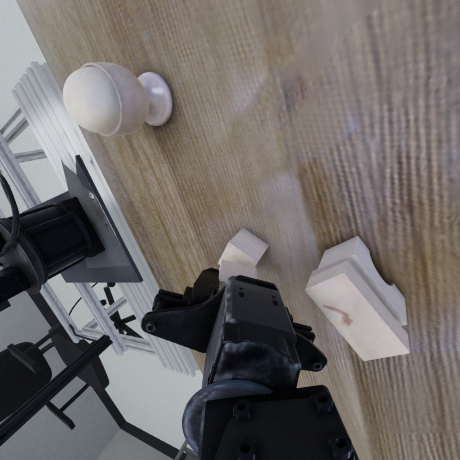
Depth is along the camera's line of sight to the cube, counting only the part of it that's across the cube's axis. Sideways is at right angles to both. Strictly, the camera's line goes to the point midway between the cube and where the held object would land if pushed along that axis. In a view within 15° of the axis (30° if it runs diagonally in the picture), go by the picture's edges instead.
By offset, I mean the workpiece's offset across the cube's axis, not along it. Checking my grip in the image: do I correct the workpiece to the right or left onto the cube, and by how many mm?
Left, 7.0 mm
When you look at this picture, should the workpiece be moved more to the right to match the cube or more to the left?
left
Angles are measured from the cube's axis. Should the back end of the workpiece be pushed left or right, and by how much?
Left, 20°
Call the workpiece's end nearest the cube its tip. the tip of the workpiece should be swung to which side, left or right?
right
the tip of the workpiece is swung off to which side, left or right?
left
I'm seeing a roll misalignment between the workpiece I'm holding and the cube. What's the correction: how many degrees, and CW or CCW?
11° CW
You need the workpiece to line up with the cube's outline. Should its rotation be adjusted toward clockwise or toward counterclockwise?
It should be adjusted toward clockwise.
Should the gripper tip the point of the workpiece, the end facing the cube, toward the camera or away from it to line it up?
Toward the camera
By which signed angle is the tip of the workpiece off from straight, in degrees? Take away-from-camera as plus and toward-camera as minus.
+16°
